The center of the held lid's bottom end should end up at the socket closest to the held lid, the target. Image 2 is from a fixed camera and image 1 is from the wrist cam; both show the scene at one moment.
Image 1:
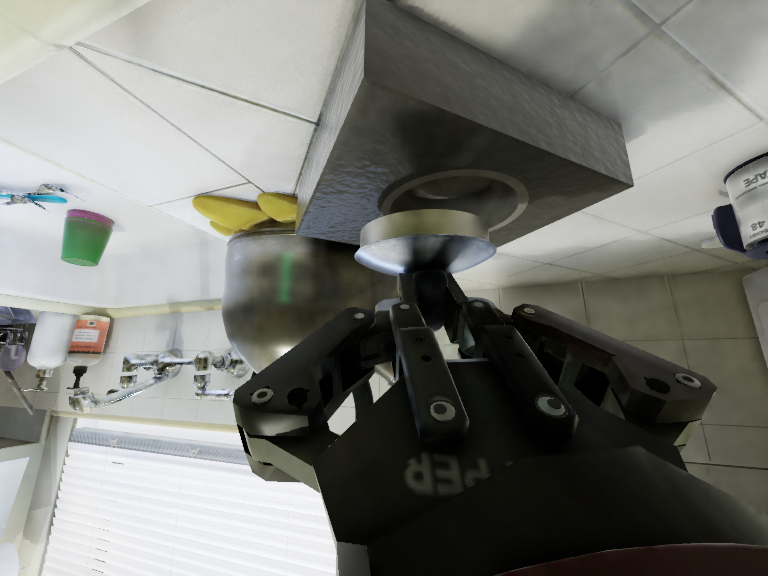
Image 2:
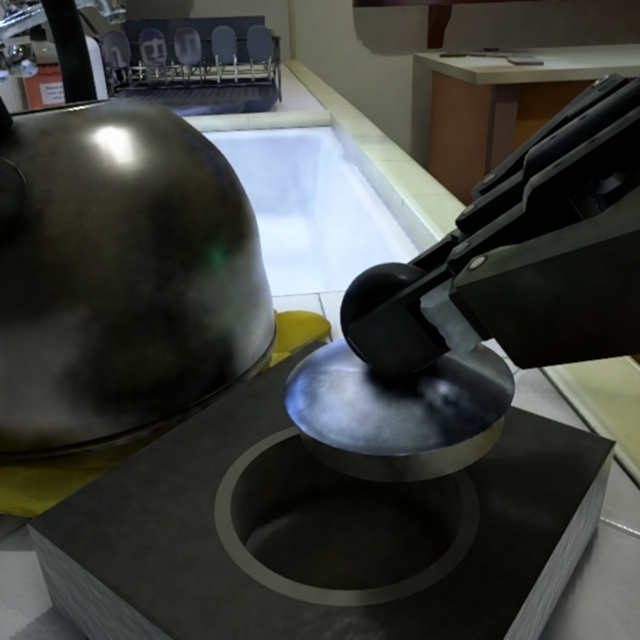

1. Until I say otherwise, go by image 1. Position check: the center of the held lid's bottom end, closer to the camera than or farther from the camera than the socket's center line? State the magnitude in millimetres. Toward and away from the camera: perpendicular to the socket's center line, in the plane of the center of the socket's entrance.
closer, 17.9 mm
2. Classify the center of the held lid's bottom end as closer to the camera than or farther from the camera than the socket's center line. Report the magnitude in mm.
closer, 17.9 mm
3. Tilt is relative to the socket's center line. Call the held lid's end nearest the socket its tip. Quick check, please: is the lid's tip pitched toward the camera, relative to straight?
Yes
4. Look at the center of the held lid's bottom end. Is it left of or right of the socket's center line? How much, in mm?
left, 16.7 mm
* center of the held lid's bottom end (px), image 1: (422, 234)
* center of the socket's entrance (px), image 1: (451, 212)
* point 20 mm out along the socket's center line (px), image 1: (452, 243)
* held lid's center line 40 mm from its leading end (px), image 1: (425, 307)
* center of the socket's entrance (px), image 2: (345, 495)
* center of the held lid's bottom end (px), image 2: (398, 413)
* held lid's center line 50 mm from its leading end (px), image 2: (388, 277)
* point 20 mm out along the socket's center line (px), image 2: (344, 446)
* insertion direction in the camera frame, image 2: [0.03, 0.89, 0.45]
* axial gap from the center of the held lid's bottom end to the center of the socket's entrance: 20.9 mm
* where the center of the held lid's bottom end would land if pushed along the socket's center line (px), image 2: (397, 462)
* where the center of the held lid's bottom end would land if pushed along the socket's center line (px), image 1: (421, 199)
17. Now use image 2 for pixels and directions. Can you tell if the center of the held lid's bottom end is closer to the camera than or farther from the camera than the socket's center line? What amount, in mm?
farther, 17.3 mm
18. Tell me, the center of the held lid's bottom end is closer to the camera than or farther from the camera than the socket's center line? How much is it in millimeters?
farther, 17.3 mm
